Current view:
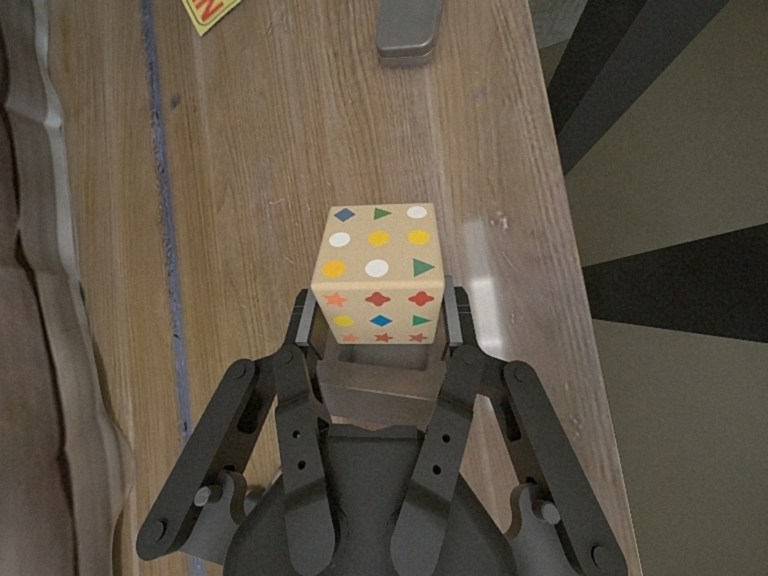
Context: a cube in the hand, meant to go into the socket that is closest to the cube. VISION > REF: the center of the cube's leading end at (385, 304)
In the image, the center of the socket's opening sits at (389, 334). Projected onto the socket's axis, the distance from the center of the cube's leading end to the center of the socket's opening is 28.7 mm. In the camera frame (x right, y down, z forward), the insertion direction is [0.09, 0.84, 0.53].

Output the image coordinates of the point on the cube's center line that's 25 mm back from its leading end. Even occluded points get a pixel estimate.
(383, 280)

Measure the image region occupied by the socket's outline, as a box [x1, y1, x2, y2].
[336, 307, 433, 371]

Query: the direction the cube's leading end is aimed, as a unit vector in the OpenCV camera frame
[0.07, 0.60, 0.80]

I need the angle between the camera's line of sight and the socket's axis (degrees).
48

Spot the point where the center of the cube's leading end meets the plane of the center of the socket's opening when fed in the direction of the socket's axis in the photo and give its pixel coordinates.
(389, 336)

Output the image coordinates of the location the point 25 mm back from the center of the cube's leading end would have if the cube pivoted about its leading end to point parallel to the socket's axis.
(382, 271)

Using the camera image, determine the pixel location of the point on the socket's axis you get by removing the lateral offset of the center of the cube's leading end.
(385, 302)

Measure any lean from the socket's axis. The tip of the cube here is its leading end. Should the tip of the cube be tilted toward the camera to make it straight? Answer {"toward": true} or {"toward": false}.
{"toward": true}

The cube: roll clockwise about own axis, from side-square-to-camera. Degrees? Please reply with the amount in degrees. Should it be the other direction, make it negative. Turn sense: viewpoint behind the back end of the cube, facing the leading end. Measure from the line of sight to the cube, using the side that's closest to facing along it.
7

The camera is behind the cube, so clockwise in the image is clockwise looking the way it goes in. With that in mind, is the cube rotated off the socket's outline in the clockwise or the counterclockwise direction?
It's rotated off in the counterclockwise direction.
